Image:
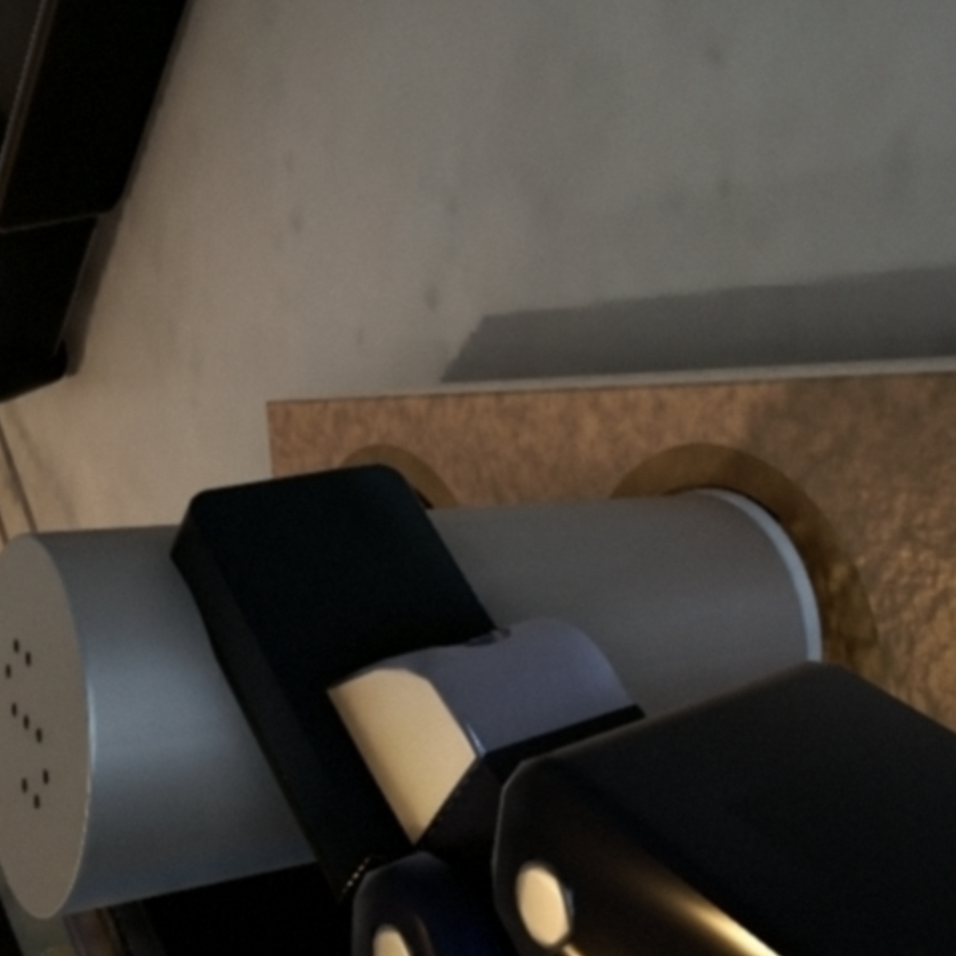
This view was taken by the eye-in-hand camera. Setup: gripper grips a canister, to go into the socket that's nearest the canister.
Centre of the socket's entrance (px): (717, 643)
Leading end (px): (720, 630)
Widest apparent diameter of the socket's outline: 329 px
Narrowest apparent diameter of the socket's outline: 228 px
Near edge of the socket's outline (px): (836, 608)
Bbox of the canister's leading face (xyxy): [632, 489, 823, 774]
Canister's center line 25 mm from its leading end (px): (547, 654)
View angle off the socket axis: 45°
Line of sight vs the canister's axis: 48°
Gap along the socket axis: 4 mm
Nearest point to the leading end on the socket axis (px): (697, 648)
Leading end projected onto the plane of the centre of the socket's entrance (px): (740, 624)
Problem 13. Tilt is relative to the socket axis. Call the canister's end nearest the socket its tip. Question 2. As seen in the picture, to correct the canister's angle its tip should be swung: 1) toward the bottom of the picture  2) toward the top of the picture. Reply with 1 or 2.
2
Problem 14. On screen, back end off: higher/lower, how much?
Higher, 6°
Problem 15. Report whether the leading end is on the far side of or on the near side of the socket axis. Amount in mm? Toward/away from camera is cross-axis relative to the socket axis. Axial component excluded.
5 mm to the near side
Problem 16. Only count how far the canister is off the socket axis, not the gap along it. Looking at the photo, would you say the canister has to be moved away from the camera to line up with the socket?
Yes
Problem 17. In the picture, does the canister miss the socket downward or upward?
It misses upward in the picture.
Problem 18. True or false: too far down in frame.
False
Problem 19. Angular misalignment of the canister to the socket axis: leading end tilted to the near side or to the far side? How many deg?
3° to the near side
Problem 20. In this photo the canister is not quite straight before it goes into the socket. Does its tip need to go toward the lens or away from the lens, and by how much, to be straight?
Away from the lens, 3°
